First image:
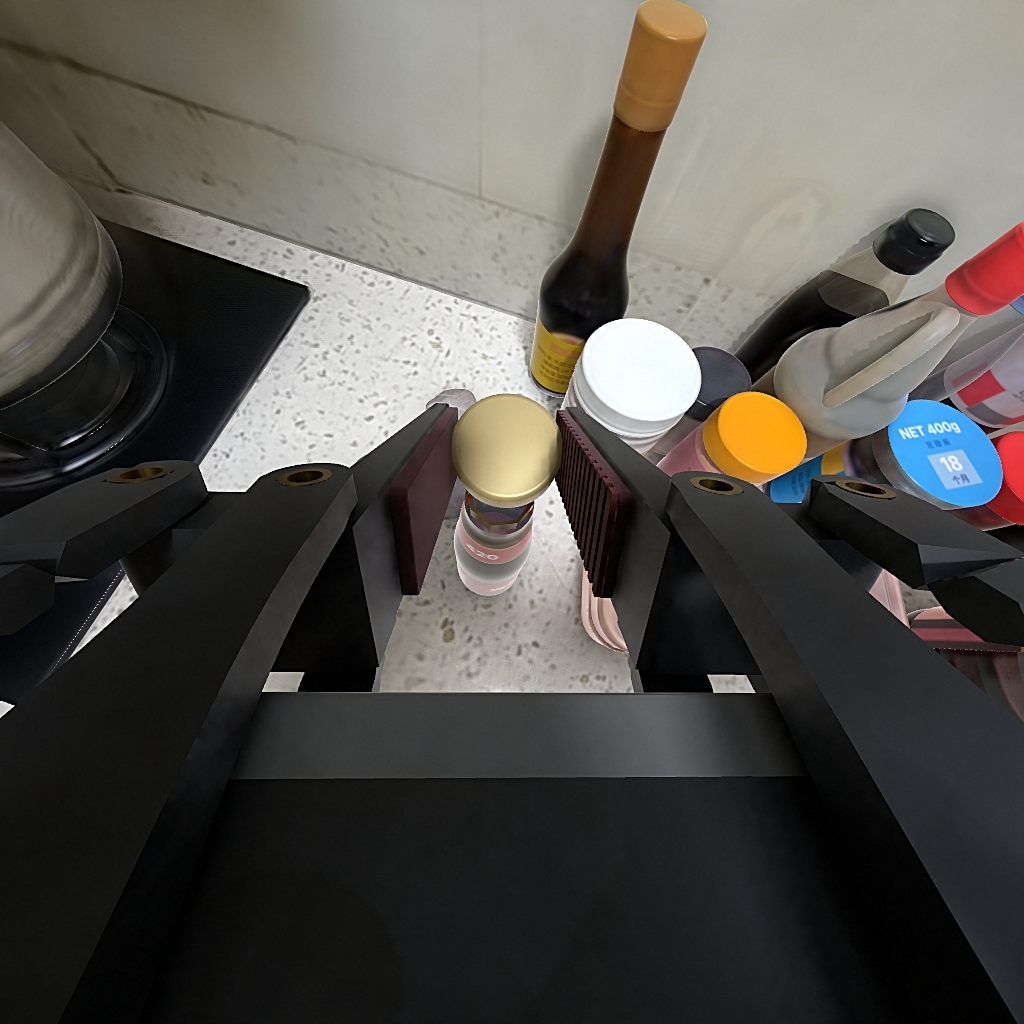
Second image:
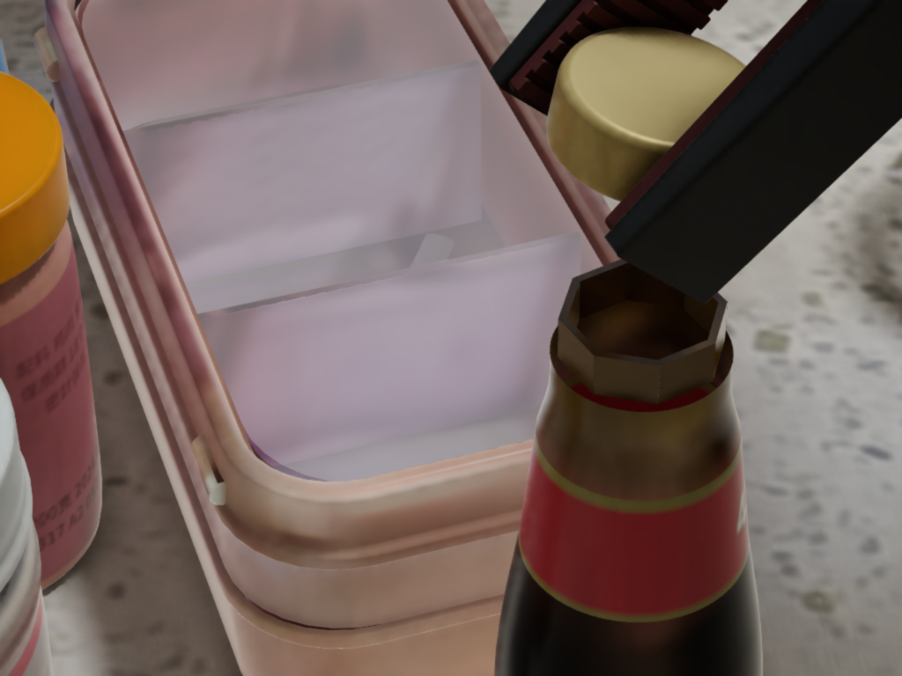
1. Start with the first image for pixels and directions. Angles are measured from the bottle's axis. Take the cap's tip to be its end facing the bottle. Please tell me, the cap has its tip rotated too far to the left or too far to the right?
Too far to the right.

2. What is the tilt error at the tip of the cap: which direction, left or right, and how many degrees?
Right, 2.0°

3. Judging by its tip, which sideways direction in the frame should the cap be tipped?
Left

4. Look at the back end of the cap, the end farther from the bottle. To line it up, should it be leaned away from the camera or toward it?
Away
